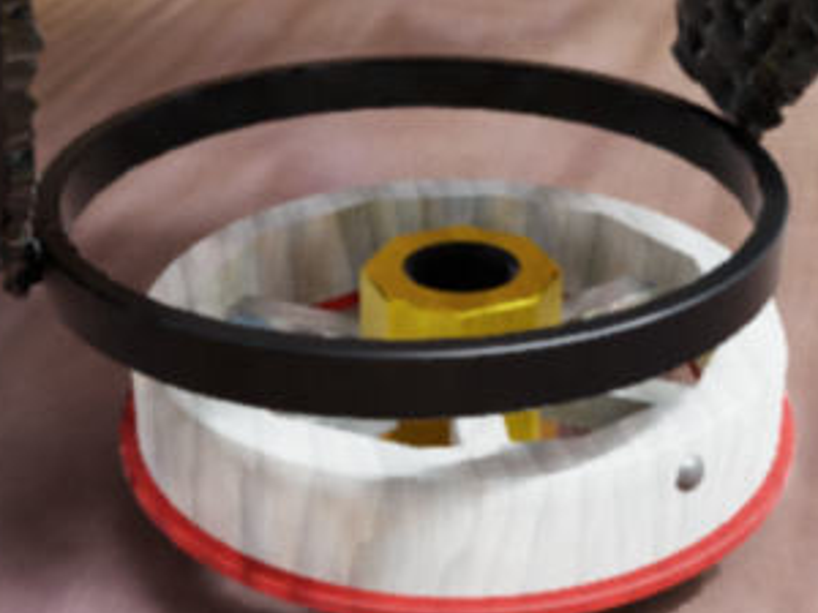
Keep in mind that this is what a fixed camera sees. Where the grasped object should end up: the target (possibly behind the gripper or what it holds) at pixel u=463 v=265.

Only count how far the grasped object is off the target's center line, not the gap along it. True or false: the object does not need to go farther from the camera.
False
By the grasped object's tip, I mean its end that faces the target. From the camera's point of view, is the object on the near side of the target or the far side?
The near side.
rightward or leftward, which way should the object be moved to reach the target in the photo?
rightward
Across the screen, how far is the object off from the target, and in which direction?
4.8 mm to the left
